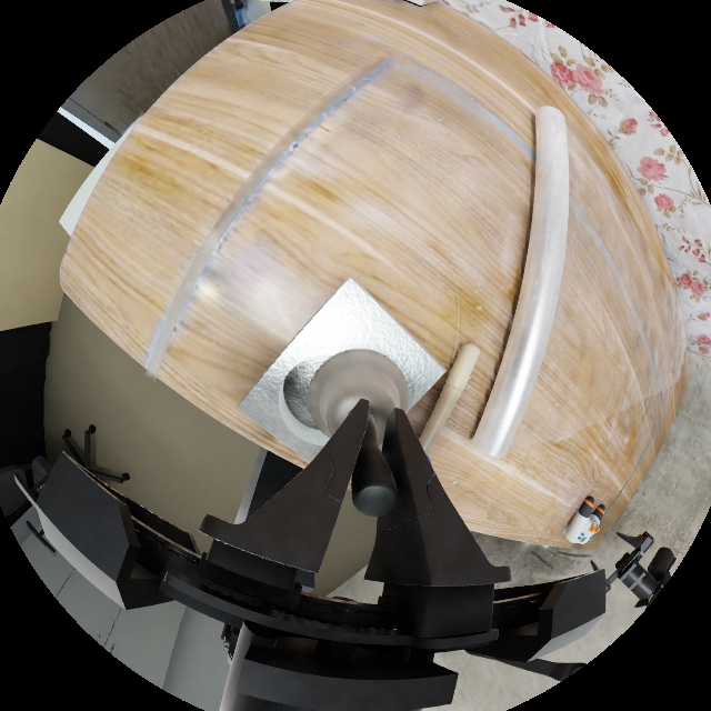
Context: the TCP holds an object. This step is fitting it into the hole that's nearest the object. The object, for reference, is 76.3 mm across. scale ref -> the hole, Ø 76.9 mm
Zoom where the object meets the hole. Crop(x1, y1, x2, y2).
crop(150, 280, 480, 610)
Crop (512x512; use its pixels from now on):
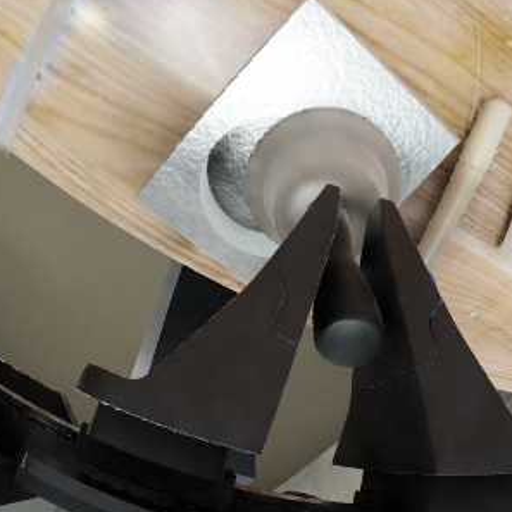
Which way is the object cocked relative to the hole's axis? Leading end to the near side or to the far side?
far side
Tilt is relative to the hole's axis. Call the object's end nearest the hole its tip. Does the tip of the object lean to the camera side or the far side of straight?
It leans to the far side, by 8°.
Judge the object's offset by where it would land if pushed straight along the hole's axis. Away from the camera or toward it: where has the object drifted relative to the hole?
Toward it
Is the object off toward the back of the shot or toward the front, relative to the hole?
Toward the front
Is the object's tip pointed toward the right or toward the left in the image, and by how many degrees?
Toward the right, 4°
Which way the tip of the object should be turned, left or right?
It should be turned to the left.
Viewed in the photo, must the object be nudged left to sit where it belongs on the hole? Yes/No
Yes
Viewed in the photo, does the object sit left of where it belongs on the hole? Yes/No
No
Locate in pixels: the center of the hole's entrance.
(275, 191)
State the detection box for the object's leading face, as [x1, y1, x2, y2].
[245, 106, 401, 257]
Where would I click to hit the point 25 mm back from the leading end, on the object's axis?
(326, 199)
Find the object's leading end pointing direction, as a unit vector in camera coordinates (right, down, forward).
[-0.03, -0.08, 1.00]
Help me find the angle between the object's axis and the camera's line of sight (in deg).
14
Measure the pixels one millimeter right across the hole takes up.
2.0
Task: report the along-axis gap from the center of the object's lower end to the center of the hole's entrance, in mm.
8.3
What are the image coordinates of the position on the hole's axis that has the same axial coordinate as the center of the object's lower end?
(276, 198)
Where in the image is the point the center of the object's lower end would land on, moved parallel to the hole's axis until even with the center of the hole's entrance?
(321, 179)
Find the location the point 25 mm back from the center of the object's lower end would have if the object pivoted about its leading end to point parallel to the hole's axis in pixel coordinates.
(331, 206)
